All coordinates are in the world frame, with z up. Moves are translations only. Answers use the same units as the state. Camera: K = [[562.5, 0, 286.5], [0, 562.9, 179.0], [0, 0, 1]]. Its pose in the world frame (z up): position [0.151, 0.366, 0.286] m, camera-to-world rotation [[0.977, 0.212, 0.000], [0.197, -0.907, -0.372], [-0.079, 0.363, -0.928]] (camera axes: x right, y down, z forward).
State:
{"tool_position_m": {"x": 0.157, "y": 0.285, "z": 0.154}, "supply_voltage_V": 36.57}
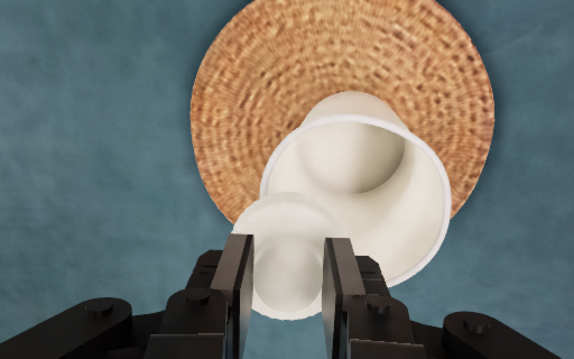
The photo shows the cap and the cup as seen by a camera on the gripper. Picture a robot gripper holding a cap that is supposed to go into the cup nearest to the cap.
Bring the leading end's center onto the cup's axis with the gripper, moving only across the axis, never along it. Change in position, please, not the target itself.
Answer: {"x": 0.021, "y": 0.004, "z": 0.000}
